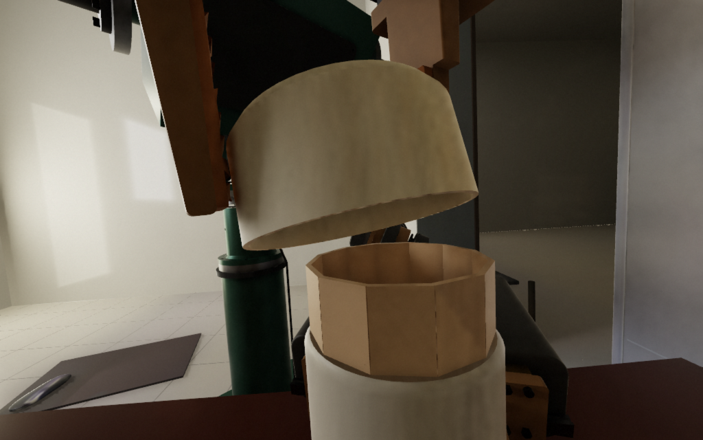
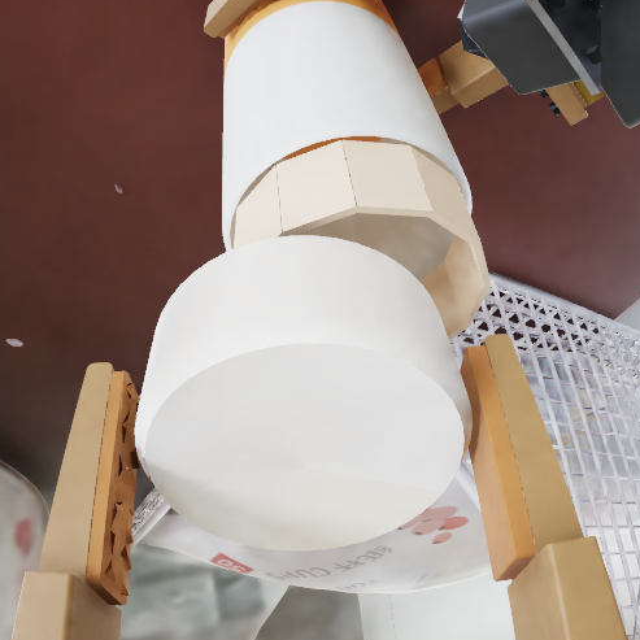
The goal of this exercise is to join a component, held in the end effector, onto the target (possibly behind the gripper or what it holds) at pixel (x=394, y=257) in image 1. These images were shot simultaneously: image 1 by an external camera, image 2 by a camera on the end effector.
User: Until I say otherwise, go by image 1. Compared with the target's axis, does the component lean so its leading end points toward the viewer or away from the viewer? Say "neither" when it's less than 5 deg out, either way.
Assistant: Toward
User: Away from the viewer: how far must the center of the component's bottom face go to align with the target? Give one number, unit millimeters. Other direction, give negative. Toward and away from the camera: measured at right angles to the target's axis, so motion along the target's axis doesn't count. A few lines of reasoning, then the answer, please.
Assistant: Image 1: leading end at (360, 226), target at (394, 257)
Image 2: leading end at (299, 363), target at (364, 303)
Let g be the gap along the axis, d the offset away from image 1's camera, and s the offset to the right in image 1
s ≈ -8.2 mm
In image 1 it looks 7.2 mm out along the axis: 0.97 g + 0.23 d + 0.01 s = 7.2
In image 2 it looks -13.0 mm across the axis (right is positive): 0.74 d + 0.68 s = -13.0
Solving: g = 9.9 mm, d = -10.0 mm
Answer: 10.0
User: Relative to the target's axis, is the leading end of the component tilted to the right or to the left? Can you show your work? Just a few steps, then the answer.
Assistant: Leading end at (360, 226)
20 mm back along its center line: (342, 146)
If it were straight, that would be at (355, 139)
The difference has a component of 15.4 px to the left
At about 4.23 px/mm, that's 15.4 / 4.23 = 3.6 mm
Its back end leans asin(3.6 / 20) = 10° that way, so its leading end points to the right
Answer: Right
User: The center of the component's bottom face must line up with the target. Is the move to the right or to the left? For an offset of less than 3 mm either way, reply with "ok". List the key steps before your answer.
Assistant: Leading end at (360, 226), target at (394, 257)
Gap along the axis ≈ 9.9 mm
Pushed straight on, it lands at (362, 268)
Its miss has a component of 32.3 px to the left
Scale that way ≈ 3.95 px/mm
Offset = 32.3 / 3.95 = 8.2 mm
Answer: Right
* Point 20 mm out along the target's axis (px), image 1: (391, 183)
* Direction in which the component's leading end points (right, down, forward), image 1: [0.22, 0.97, -0.13]
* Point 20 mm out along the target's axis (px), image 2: (381, 398)
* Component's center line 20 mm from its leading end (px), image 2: (304, 450)
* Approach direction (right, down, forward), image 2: [-0.06, -0.77, 0.63]
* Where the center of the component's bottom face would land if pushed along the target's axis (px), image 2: (295, 319)
